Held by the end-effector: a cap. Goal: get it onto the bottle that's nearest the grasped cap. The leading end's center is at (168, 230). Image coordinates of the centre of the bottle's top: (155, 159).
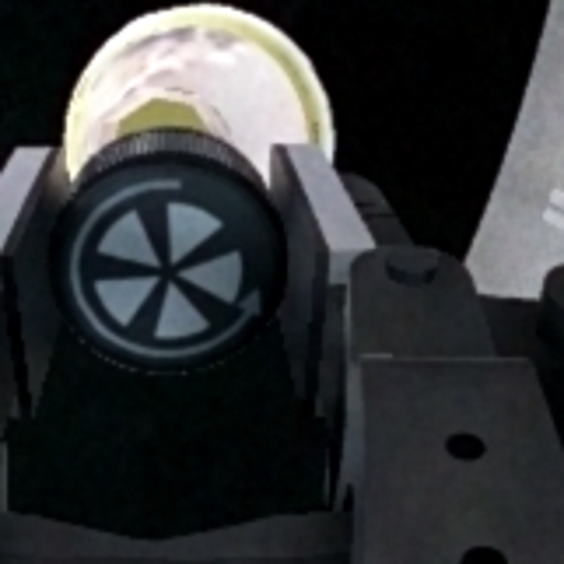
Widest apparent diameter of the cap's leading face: 214 px
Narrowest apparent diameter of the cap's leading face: 200 px
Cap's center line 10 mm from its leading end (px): (168, 255)
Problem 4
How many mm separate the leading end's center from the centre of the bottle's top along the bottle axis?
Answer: Unclear from nearly end-on: roughly 12 to 26 mm. A look from the side would help.
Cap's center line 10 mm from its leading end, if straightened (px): (156, 243)
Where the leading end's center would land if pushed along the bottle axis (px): (187, 209)
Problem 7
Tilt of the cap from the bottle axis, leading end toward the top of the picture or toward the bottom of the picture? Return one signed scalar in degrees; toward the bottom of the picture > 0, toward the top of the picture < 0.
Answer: -9
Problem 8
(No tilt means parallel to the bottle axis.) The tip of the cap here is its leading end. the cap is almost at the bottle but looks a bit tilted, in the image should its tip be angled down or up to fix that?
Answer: its tip should be angled down.
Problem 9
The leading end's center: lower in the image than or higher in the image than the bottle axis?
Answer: Lower
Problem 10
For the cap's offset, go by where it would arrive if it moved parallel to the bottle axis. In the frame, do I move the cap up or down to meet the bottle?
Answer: up
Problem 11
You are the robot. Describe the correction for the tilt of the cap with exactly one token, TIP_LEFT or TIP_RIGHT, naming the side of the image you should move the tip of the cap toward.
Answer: TIP_RIGHT
